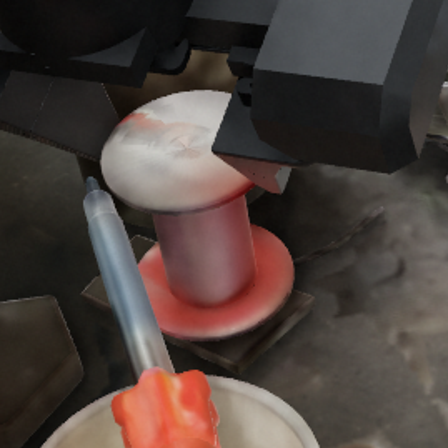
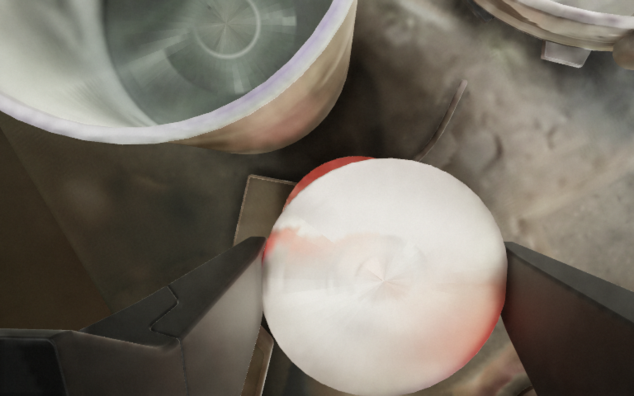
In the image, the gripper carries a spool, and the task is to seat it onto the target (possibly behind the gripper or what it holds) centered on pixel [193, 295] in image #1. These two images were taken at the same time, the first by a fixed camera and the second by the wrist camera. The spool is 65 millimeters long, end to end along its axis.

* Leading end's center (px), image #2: [354, 230]
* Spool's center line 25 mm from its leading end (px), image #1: [202, 233]
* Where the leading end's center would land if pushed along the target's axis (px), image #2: [353, 228]
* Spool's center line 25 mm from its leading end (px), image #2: [361, 244]
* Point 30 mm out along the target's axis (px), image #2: [337, 252]

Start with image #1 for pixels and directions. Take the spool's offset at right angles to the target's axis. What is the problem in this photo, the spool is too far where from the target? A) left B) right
B

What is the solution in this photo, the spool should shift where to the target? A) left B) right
A
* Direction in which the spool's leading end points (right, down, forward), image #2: [0.00, -0.10, 0.99]
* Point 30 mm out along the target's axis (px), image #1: [179, 236]
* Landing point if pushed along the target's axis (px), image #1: [215, 292]
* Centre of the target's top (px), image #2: [335, 237]
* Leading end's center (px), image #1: [213, 281]
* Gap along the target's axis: 0.0054 m

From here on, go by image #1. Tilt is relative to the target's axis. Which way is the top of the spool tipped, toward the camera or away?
toward

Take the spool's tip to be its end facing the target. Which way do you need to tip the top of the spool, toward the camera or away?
away
